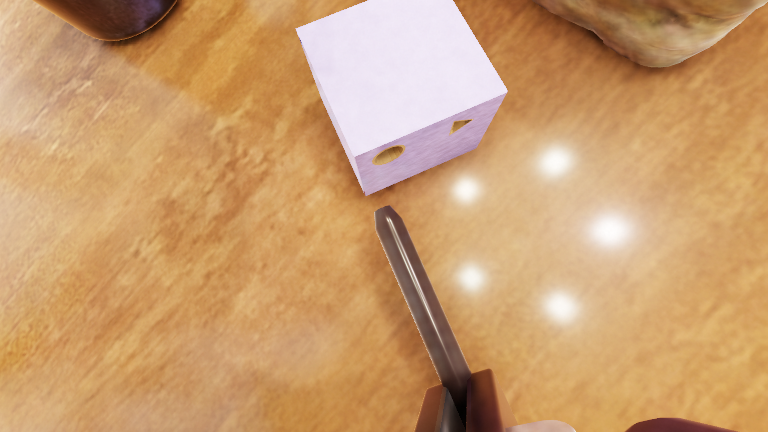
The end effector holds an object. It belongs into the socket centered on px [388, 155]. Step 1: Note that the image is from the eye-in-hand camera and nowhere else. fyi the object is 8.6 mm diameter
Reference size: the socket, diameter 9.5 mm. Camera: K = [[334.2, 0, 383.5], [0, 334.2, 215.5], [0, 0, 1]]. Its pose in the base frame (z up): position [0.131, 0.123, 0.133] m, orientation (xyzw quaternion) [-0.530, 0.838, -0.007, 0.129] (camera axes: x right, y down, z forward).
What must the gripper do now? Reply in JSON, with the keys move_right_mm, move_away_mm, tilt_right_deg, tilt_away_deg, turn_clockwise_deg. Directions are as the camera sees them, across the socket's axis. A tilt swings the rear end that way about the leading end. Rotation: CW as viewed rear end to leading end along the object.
{"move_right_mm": 8.8, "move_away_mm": 0.3, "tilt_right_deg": 1, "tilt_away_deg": -4, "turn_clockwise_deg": 0}
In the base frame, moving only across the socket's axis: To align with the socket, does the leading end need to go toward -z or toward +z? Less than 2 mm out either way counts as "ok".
ok
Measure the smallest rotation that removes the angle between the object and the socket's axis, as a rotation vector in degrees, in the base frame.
[0, 4, 1]
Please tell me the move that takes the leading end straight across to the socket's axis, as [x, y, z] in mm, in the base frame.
[0.0, -8.7, -1.0]
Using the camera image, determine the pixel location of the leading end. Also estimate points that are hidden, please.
(382, 209)
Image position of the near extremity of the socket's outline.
(386, 149)
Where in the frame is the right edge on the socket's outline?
(403, 148)
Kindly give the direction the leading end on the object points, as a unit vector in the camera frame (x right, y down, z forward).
[-0.40, -0.90, 0.16]
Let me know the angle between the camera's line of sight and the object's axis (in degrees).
80
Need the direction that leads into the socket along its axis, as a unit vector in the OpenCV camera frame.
[-0.40, -0.89, 0.22]
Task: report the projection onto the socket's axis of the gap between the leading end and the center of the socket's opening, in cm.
1.5
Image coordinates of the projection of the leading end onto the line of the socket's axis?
(408, 196)
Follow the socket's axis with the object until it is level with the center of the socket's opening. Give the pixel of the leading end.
(363, 167)
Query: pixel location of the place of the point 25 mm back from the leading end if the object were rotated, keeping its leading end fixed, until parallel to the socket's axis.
(417, 287)
